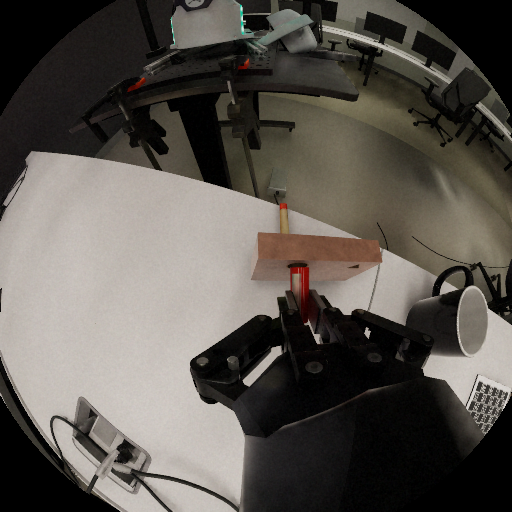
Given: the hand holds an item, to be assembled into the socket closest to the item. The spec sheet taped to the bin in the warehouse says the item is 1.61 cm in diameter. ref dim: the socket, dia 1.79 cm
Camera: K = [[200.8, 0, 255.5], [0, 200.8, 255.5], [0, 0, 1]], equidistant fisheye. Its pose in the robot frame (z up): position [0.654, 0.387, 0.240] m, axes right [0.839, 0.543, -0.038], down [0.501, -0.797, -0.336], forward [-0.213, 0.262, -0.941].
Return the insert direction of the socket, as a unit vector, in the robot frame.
[-0.54, 0.84, 0.00]
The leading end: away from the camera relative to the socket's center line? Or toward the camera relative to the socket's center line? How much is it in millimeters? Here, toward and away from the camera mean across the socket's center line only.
Can't tell exactly from this view: somewhere between 13.0 mm toward and 0.0 mm. A closer look or another angle would help.
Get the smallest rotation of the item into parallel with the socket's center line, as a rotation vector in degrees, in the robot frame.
[-13, -8, 0]
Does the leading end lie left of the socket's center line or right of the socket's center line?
Right
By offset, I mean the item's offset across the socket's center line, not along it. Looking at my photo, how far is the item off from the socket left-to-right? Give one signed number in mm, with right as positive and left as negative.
+1.7 mm
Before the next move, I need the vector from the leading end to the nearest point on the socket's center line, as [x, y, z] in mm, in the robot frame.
[0.1, 0.1, -10.1]
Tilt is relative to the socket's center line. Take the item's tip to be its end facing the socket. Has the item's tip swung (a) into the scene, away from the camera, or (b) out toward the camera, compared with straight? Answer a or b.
b
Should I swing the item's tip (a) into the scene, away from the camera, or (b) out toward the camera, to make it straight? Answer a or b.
a
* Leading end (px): (299, 267)
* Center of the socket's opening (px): (297, 265)
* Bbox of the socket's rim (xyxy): [287, 262, 307, 268]
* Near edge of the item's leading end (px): (299, 267)
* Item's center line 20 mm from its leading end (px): (299, 291)
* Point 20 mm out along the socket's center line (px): (298, 288)
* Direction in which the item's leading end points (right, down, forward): [-0.01, -1.00, 0.08]
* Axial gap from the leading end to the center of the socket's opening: 4.3 mm
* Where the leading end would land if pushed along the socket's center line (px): (299, 262)
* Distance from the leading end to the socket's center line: 10.1 mm
